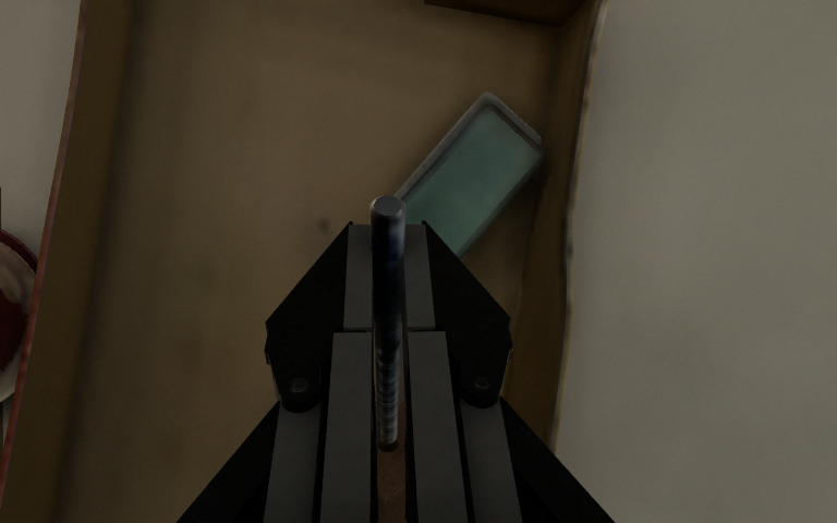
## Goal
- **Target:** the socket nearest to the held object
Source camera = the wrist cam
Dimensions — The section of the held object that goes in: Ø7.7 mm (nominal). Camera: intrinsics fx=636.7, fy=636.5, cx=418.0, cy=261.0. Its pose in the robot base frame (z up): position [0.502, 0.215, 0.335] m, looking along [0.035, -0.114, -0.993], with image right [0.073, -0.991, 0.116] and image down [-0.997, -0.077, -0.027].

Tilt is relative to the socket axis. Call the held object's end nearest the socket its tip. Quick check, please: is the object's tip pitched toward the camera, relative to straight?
No

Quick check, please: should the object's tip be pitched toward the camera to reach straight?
Yes

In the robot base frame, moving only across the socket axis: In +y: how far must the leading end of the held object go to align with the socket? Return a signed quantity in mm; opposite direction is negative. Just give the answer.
0

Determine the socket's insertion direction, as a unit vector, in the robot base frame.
[-0.83, -0.10, -0.55]

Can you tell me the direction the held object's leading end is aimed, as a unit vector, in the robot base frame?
[-0.57, -0.10, -0.81]

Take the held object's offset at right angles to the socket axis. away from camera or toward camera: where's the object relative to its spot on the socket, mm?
toward camera, 8 mm

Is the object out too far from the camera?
No
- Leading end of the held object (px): (387, 435)
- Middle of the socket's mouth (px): (388, 444)
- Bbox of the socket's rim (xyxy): [377, 436, 398, 452]
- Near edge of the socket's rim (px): (388, 452)
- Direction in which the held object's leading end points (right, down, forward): [-0.04, 0.60, 0.80]
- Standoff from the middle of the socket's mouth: 13 mm
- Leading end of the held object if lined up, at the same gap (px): (388, 421)
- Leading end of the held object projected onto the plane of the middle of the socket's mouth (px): (387, 458)
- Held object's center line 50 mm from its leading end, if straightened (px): (387, 336)
